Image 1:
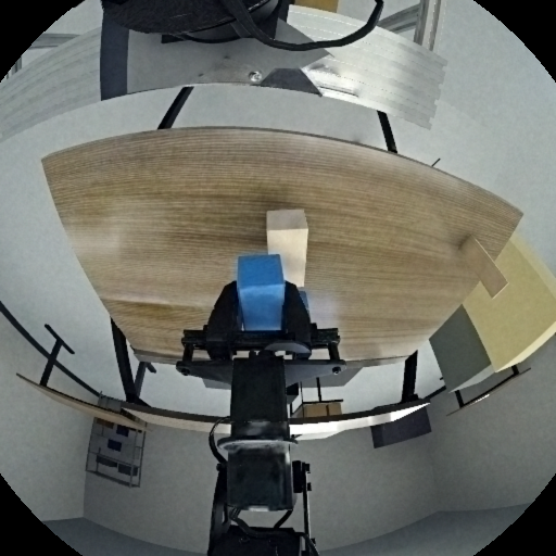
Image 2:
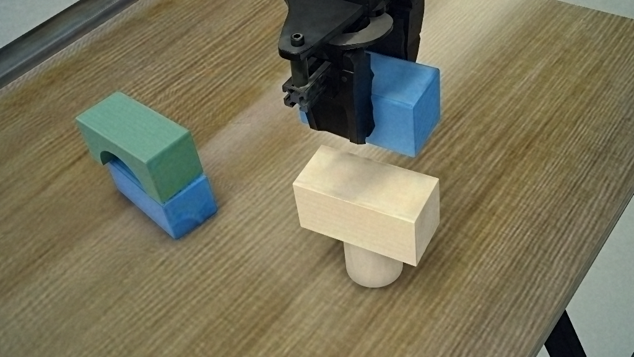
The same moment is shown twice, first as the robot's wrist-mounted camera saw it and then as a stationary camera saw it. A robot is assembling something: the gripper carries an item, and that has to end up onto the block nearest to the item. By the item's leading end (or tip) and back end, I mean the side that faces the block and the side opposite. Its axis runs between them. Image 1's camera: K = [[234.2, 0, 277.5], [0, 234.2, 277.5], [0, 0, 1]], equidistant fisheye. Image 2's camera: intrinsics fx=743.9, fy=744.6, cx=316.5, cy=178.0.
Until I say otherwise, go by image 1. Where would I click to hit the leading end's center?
(260, 284)
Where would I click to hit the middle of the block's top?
(287, 262)
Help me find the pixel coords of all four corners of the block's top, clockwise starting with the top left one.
(266, 229), (308, 228), (304, 287), (270, 289)
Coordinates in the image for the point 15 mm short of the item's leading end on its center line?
(260, 299)
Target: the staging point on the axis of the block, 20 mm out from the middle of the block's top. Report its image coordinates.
(289, 280)
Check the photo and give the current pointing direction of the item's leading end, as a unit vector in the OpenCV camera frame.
[-0.05, -0.71, 0.70]
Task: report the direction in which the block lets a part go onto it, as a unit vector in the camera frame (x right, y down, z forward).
[-0.03, -0.71, 0.71]
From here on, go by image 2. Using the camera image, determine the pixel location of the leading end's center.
(369, 121)
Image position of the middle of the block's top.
(364, 180)
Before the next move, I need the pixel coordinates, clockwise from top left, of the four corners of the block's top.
(321, 143), (441, 178), (414, 223), (289, 183)
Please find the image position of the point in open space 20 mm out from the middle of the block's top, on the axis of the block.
(362, 147)
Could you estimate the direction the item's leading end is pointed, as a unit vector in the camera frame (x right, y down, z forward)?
[0.11, 0.71, 0.69]
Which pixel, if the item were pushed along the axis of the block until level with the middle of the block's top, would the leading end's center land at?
(371, 147)
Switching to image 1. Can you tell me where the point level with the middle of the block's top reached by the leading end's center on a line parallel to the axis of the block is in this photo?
(260, 269)
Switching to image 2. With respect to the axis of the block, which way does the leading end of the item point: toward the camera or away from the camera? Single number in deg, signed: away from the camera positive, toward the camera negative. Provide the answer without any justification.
0.9
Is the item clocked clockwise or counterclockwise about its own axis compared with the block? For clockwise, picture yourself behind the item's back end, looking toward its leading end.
Clockwise
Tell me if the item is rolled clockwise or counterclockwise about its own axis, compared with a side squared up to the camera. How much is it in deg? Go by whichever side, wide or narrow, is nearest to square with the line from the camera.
Clockwise, 31.7°
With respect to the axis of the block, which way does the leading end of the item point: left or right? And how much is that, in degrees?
Right, 0.8°
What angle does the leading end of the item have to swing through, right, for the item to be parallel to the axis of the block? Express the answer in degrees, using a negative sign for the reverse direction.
-0.8
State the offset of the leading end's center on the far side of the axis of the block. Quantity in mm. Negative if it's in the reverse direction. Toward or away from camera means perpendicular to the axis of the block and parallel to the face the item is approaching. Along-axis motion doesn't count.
23
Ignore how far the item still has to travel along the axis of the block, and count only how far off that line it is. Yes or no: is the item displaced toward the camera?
No
